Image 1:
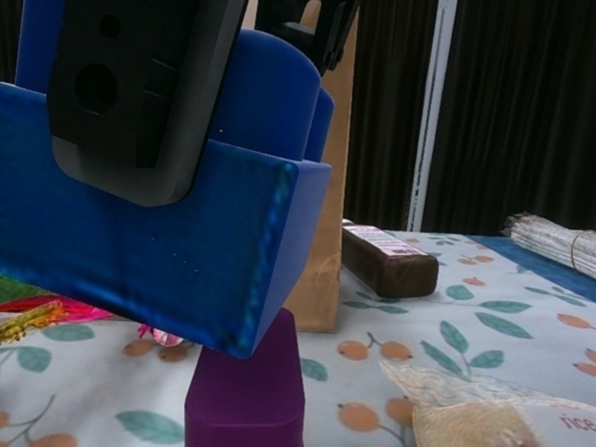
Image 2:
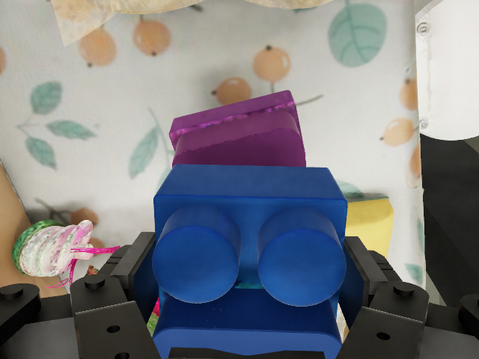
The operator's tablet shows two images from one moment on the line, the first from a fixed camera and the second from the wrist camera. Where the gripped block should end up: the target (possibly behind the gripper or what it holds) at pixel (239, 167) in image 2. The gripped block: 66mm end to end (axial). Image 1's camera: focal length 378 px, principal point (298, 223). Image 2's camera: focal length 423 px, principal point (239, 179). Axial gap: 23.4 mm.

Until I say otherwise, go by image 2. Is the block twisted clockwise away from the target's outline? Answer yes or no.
Yes
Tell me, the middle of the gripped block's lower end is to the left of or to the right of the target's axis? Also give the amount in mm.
right, 2.6 mm
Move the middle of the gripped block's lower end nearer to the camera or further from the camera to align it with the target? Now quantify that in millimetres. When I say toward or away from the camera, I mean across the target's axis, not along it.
nearer, 20.9 mm
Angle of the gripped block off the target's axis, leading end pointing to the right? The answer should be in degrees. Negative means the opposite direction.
2.5
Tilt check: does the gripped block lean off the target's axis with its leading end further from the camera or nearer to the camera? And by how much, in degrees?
further, 11.0°
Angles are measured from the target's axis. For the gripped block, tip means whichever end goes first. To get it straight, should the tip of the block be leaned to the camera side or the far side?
Lean it 11.0° to the camera side.
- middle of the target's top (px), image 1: (250, 348)
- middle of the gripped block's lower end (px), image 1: (175, 265)
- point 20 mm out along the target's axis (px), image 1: (253, 281)
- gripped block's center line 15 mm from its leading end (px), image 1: (186, 212)
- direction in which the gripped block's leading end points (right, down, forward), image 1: [-0.25, 0.95, 0.19]
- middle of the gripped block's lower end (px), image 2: (249, 236)
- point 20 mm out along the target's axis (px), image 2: (240, 190)
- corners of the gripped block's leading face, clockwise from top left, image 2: (172, 163), (330, 167), (318, 302), (177, 298)
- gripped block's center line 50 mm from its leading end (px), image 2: (247, 308)
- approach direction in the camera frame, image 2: [-0.02, -0.49, 0.87]
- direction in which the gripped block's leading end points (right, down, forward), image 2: [0.03, -0.32, 0.95]
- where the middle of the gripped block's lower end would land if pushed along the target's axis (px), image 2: (247, 206)
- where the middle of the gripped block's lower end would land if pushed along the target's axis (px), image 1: (176, 344)
